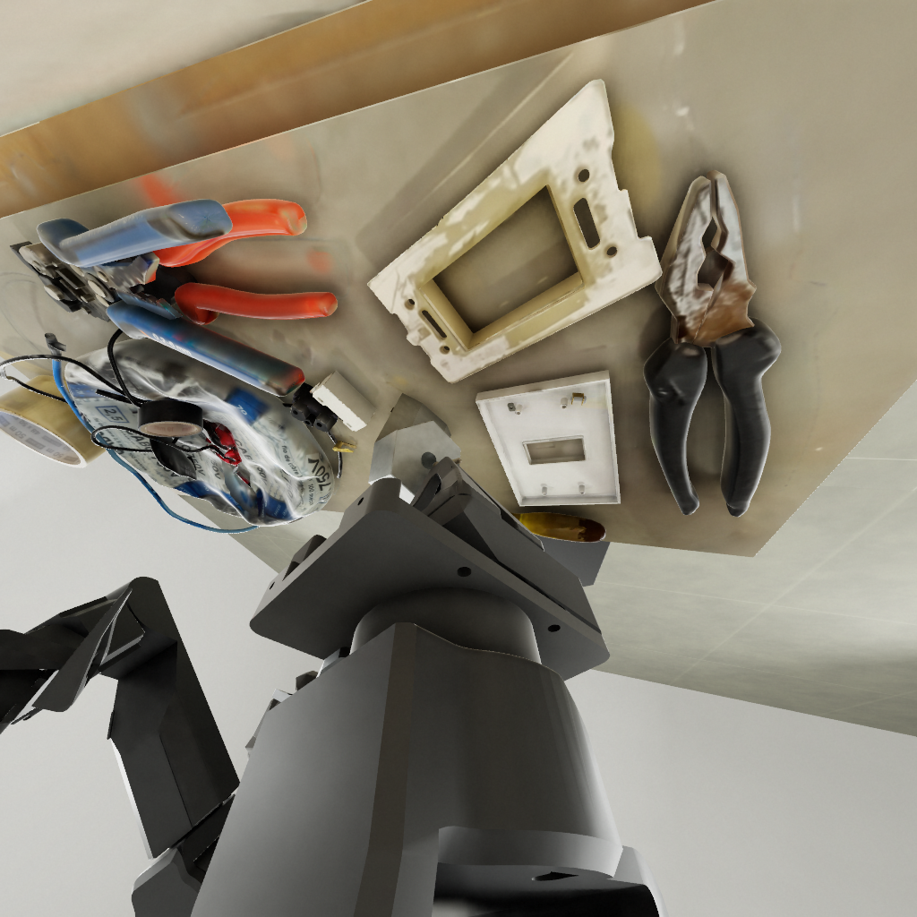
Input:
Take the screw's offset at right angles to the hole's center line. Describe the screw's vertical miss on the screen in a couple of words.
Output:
Too far down
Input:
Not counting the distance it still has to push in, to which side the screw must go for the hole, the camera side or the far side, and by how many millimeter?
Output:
To the camera side, 2.3 mm.
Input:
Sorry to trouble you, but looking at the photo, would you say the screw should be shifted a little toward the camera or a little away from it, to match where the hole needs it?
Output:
toward
